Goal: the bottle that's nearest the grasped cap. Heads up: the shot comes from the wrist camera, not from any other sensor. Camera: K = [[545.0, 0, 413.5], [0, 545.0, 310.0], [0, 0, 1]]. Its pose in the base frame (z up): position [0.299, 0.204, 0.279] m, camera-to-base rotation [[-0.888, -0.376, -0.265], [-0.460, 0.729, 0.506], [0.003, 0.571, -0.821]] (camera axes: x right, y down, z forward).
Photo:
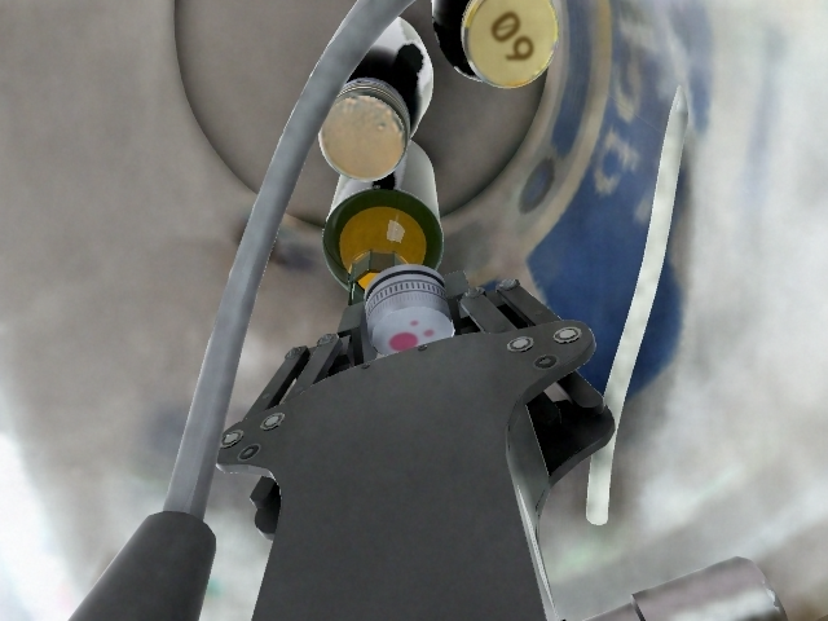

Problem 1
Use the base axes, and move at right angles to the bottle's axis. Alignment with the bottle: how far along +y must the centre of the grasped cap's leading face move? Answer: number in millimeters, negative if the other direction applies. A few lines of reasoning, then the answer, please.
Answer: Move right ≈ -9.3 mm, along [-0.92, -0.40, 0.00]
Move to the far side ≈ 3.9 mm, along [-0.40, 0.92, 0.00]
y: -9.3 × -0.4 + 3.9 × 0.92 = 7.3 mm
Answer: +7.3
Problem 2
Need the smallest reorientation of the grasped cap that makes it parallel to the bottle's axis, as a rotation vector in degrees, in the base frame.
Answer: [7, 12, 0]
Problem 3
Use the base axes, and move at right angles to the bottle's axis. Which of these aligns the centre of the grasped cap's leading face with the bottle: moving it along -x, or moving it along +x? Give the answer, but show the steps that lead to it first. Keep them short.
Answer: Move right ≈ -9.3 mm, along [-0.92, -0.40, 0.00]
Move to the far side ≈ 3.9 mm, along [-0.40, 0.92, 0.00]
x: -9.3 × -0.92 + 3.9 × -0.4 = 7.0 mm
Answer: +x
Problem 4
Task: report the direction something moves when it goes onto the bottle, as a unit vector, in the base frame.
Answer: [0.00, 0.00, -1.00]
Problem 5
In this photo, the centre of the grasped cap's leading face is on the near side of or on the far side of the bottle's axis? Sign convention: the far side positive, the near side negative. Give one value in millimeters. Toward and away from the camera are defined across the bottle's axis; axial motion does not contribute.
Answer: -3.9
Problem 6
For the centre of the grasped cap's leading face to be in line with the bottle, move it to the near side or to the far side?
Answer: far side
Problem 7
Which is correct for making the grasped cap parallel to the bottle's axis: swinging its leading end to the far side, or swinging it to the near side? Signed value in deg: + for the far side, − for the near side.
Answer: +11
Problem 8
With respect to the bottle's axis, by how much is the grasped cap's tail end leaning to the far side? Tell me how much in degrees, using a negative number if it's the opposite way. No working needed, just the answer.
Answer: +11
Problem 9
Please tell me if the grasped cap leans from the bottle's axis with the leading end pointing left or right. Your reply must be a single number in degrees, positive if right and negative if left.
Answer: -8
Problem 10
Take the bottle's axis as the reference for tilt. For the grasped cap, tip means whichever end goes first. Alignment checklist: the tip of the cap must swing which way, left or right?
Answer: right
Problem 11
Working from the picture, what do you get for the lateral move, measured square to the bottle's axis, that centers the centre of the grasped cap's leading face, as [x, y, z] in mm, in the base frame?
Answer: [7.0, 7.3, 0.0]
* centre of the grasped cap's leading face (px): (405, 295)
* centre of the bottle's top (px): (379, 296)
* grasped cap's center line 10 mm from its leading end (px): (409, 316)
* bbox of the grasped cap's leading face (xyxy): [364, 264, 447, 323]
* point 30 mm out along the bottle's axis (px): (374, 349)
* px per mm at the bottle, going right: 2.8
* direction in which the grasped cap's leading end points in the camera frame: [-0.13, -0.72, 0.68]
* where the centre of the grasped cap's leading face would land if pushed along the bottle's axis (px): (406, 289)
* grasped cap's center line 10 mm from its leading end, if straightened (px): (405, 311)
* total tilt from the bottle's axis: 14°
